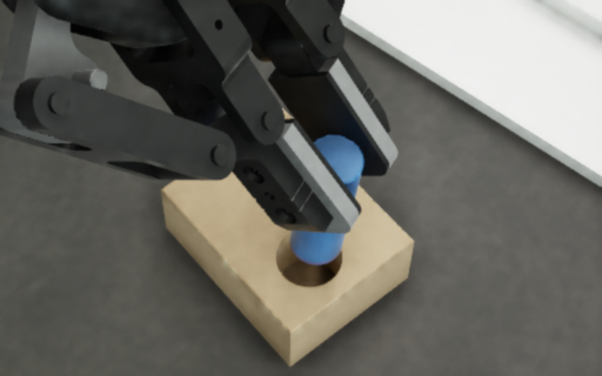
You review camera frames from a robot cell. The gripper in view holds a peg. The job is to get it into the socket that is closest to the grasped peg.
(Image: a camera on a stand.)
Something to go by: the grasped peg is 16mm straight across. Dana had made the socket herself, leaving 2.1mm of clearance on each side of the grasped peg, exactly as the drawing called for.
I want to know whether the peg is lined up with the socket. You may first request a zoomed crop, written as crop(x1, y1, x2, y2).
crop(170, 90, 420, 340)
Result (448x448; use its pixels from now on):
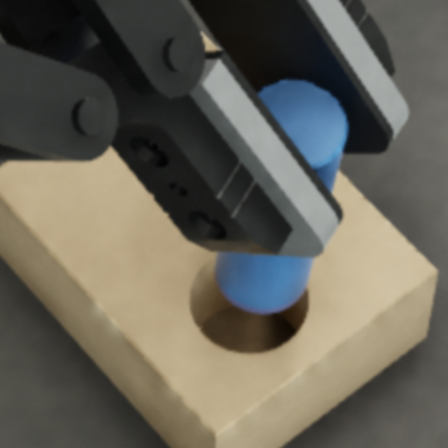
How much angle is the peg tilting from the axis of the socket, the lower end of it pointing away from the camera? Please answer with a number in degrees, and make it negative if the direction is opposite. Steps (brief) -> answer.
If it were straight, the peg would be seen about 29° from end-on
It's seen about 27° from end-on
Its upper end leans 29 - 27 = 2° closer to the camera, so its lower end points farther from the camera
So: 2
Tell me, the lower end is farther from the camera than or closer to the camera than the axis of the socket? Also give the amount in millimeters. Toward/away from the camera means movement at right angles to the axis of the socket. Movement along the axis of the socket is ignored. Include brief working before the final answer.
Lower end at (261, 272), socket at (249, 300)
Gap along the axis ≈ 2.7 mm
Pushed straight in, it lands at (260, 280)
Its miss has a component of 20.2 px farther from the camera
Scale that way ≈ 5.23 px/mm
Offset = 20.2 / 5.23 = 3.9 mm
So: Farther, 3.9 mm
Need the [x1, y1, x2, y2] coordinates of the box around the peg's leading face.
[213, 230, 308, 315]
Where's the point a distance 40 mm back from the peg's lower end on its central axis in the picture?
(287, 155)
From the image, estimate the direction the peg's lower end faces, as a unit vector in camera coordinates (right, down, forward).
[-0.09, 0.48, 0.87]
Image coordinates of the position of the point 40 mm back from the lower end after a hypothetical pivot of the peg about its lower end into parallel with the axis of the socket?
(267, 146)
